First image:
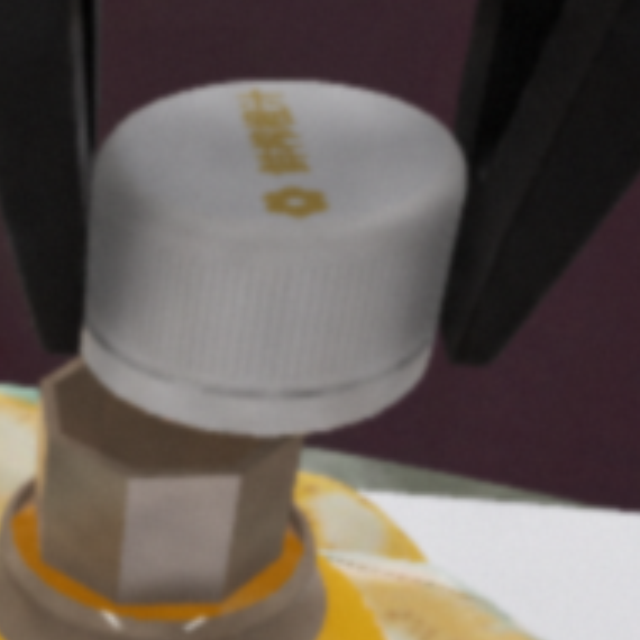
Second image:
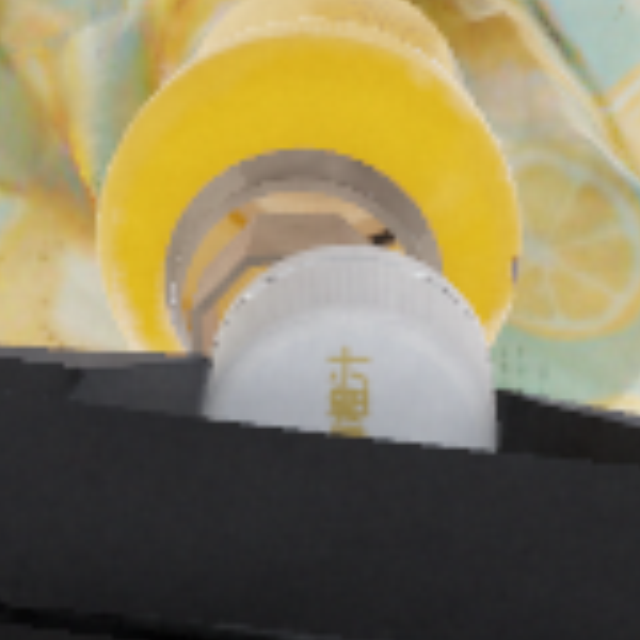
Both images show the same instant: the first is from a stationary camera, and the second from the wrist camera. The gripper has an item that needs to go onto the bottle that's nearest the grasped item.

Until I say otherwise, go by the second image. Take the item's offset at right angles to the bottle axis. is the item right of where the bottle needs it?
yes
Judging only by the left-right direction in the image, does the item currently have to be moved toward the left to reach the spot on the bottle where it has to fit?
Yes
